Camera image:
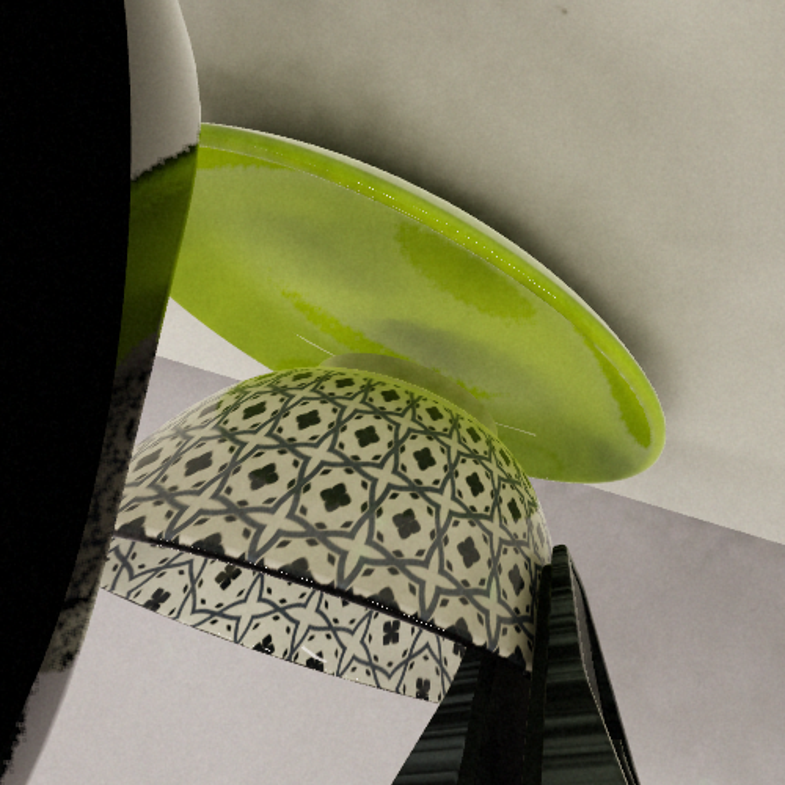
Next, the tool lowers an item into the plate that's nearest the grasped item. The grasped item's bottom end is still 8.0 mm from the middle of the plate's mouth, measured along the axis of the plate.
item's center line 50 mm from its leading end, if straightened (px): (319, 589)
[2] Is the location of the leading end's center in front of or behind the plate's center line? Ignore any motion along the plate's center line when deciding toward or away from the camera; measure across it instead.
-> behind
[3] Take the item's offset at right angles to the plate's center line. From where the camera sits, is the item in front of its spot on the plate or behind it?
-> behind
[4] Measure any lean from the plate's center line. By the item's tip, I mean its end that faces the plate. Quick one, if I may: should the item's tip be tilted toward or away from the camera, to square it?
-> Toward
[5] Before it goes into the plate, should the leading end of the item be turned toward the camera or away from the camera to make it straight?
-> toward
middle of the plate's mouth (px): (382, 364)
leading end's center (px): (405, 413)
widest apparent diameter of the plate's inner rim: 614 px
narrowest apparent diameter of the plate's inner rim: 197 px
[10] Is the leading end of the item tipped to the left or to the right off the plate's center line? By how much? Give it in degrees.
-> left, 3°
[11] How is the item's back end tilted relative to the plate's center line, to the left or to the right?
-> right
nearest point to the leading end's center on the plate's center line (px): (369, 389)
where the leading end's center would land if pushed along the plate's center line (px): (417, 388)
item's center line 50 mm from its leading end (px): (332, 590)
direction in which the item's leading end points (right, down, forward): [0.24, -0.80, 0.55]
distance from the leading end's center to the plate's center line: 13 mm
